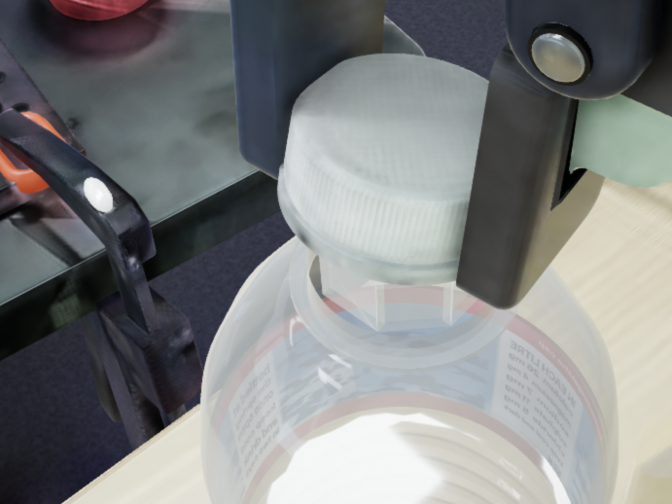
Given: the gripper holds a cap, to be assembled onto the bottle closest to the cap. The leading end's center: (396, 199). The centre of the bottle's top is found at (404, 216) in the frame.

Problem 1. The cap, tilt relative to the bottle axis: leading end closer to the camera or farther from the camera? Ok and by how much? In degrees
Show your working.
If it were straight, the cap would be seen about 42° from end-on
It's seen about 49° from end-on
Its back end leans 49 - 42 = 7° farther from the camera, so its leading end points closer to the camera
So: 7° closer
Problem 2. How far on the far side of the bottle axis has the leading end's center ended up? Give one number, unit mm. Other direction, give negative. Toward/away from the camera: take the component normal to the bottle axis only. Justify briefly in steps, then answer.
Leading end at (396, 199), bottle at (404, 216)
Gap along the axis ≈ 4.7 mm
Pushed straight on, it lands at (396, 224)
Its miss has a component of 8.3 px closer to the camera
Scale that way ≈ 6.12 px/mm
Offset = 8.3 / 6.12 = 1.4 mm
So: -1.4
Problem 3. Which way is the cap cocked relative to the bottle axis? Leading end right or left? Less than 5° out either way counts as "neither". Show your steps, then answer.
Leading end at (396, 199)
10 mm back along its center line: (409, 135)
If it were straight, that would be at (396, 141)
The difference has a component of 13.7 px right
At about 8.77 px/mm, that's 13.7 / 8.77 = 1.6 mm
Its back end leans asin(1.6 / 10) = 9° that way, so its leading end points left
So: Left
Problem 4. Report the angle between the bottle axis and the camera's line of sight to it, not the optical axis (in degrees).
41
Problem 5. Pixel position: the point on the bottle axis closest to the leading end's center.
(404, 191)
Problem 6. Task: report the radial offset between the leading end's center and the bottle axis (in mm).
1.7
